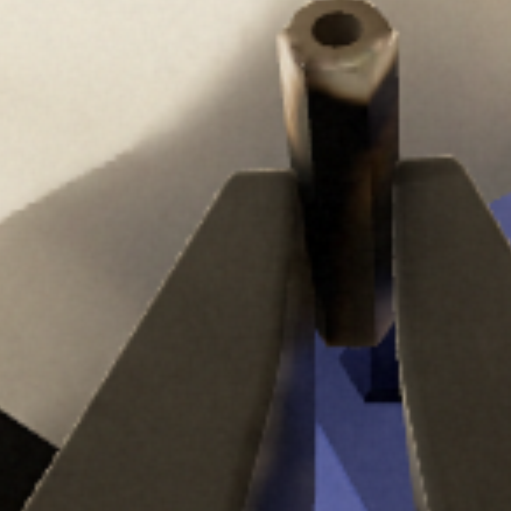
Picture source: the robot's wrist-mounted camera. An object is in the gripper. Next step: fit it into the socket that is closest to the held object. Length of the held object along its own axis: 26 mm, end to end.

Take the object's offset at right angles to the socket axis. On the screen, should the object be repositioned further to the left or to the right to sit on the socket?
It should be repositioned further to the right.

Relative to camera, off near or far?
Near
